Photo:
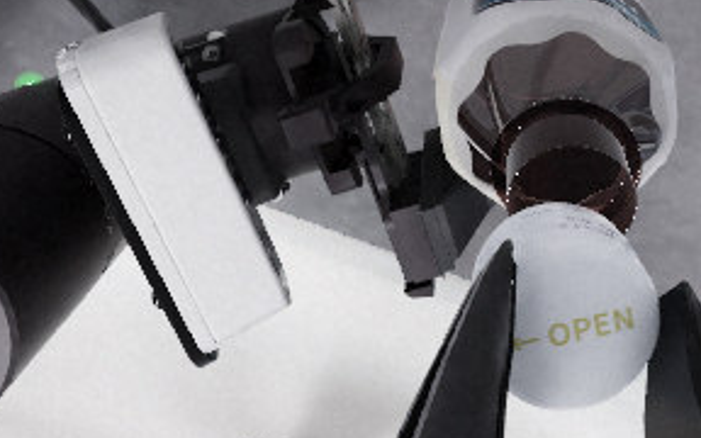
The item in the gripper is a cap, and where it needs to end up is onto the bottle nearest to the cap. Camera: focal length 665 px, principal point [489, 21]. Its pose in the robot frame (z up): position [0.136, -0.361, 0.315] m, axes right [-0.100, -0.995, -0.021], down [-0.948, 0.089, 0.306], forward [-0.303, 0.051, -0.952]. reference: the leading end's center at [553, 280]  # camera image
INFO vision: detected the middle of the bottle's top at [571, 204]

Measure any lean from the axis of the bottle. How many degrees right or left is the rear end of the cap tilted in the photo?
8° right.
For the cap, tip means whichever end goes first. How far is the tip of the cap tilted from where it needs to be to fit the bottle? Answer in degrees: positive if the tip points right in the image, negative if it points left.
-8°
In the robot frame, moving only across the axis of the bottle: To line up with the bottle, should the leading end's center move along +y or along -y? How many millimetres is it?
-y, 4.6 mm
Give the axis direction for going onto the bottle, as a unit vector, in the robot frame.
[0.00, 0.00, -1.00]
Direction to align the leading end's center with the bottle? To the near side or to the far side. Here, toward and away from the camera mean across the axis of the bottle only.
near side
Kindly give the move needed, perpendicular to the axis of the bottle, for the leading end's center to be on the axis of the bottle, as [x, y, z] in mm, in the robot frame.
[11.0, -4.6, 0.0]
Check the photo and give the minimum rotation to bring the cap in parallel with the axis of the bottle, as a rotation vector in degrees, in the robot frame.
[-7, -10, 0]
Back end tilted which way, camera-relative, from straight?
Toward the camera.
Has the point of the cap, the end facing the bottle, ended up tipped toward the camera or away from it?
Away from it
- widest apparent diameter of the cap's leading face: 165 px
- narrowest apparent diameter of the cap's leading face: 152 px
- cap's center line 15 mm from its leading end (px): [571, 328]
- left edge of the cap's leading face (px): [472, 295]
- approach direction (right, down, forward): [0.02, -0.31, 0.95]
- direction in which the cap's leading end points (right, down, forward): [-0.09, -0.12, 0.99]
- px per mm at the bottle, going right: 5.4
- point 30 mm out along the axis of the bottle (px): [591, 323]
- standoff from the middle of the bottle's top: 7.0 mm
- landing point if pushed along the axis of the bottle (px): [551, 256]
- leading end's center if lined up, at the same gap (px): [575, 227]
